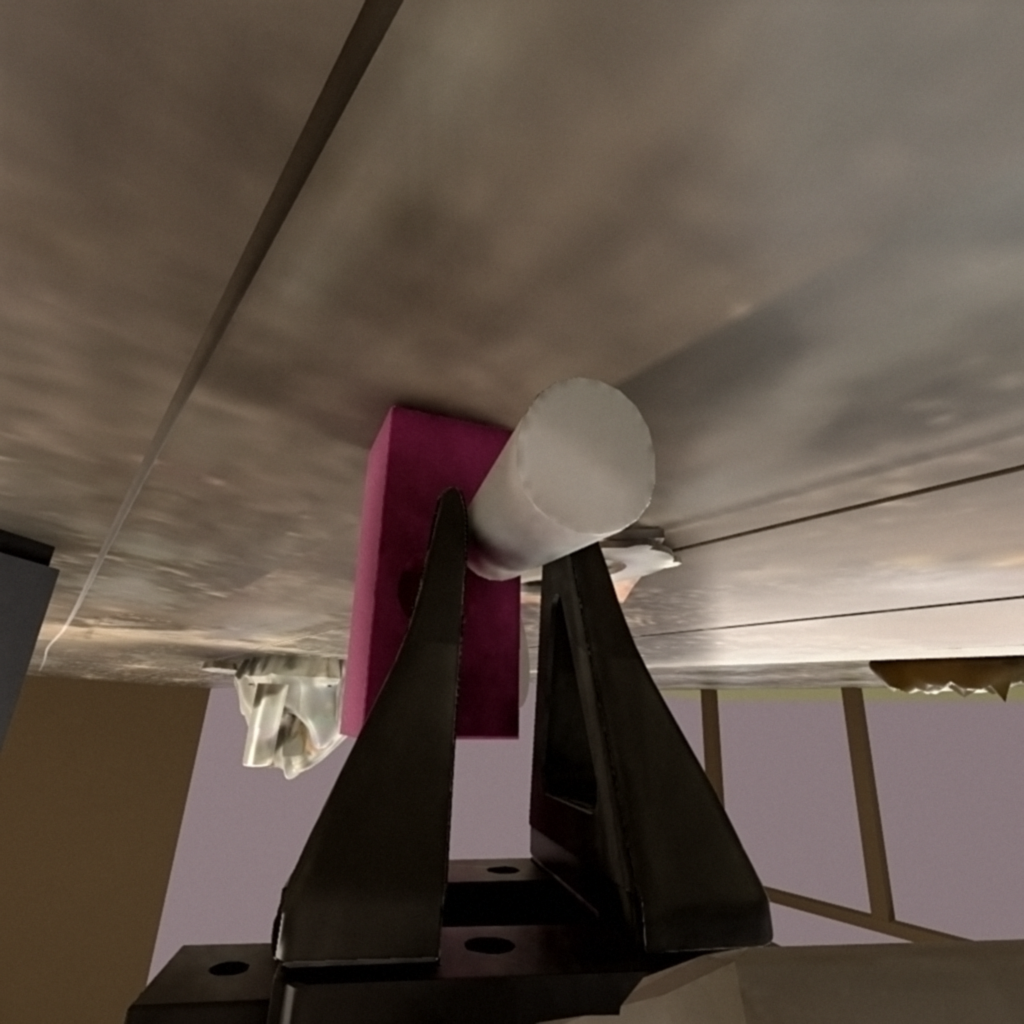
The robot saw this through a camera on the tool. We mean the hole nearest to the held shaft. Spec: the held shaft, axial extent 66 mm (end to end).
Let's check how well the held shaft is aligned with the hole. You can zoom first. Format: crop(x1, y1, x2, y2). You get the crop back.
crop(240, 220, 740, 720)
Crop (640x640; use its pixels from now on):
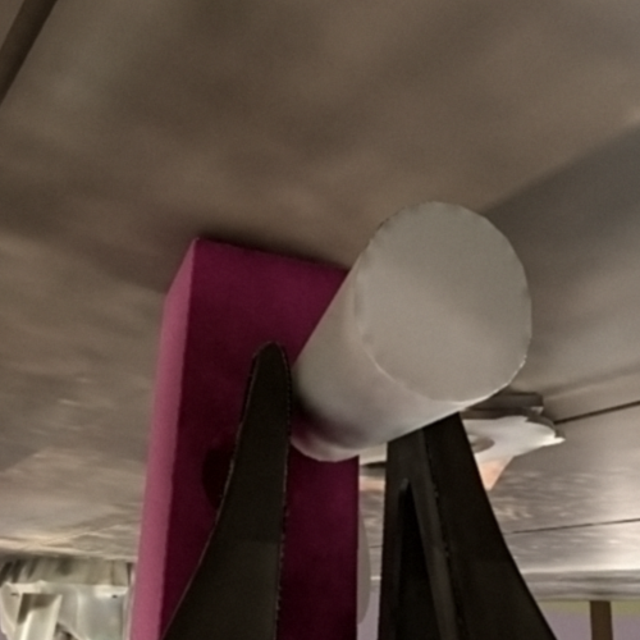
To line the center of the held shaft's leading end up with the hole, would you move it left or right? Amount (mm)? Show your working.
Leading end at x=328, y=407, hole at x=254, y=472
Gap along the axis ≈ 17.7 mm
Pushed straight in, it lands at x=295, y=430
Its miss has a component of 39.7 px right
Scale that way ≈ 4.83 px/mm
Offset = 39.7 / 4.83 = 8.2 mm
Answer: 8.2 mm left
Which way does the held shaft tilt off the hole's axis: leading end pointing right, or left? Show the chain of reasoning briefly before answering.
Leading end at x=328, y=407
50 mm back along its center line: x=412, y=340
If it were straight, that would be at x=477, y=305
The difference has a component of 63.2 px left
At about 7.28 px/mm, that's 63.2 / 7.28 = 8.7 mm
Its rear end leans asin(8.7 / 50) = 10° that way, so its leading end points right
Answer: Right
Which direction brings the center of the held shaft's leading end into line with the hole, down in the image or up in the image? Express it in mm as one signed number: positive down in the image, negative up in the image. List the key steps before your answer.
Leading end at x=328, y=407, hole at x=254, y=472
Gap along the axis ≈ 17.7 mm
Pushed straight in, it lands at x=295, y=430
Its miss has a component of 46.0 px up in the image
Scale that way ≈ 4.94 px/mm
Offset = 46.0 / 4.94 = 9.3 mm
Answer: 9.3
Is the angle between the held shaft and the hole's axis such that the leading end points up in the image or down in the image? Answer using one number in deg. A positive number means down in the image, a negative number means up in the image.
-6
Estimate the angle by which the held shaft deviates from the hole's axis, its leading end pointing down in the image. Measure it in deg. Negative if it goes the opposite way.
-6
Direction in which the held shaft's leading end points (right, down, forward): [-0.23, 0.20, 0.95]
